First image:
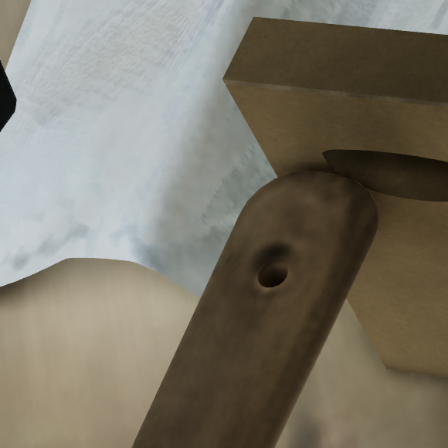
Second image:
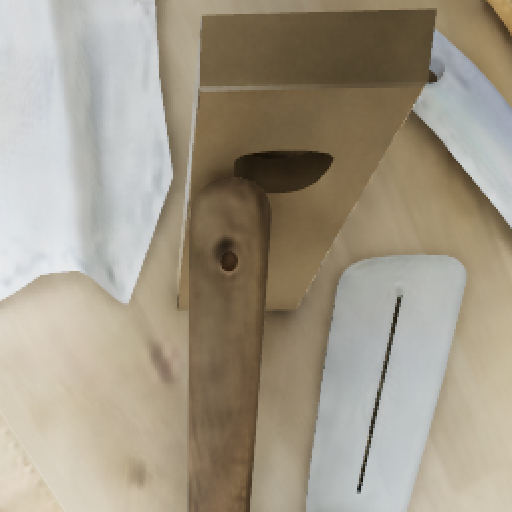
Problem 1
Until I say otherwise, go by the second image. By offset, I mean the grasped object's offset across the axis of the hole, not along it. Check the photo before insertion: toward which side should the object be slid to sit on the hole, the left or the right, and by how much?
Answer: The right, 16.3 mm
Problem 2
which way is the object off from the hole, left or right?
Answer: left
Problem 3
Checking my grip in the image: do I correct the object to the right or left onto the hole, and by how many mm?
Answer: Right, 16.3 mm
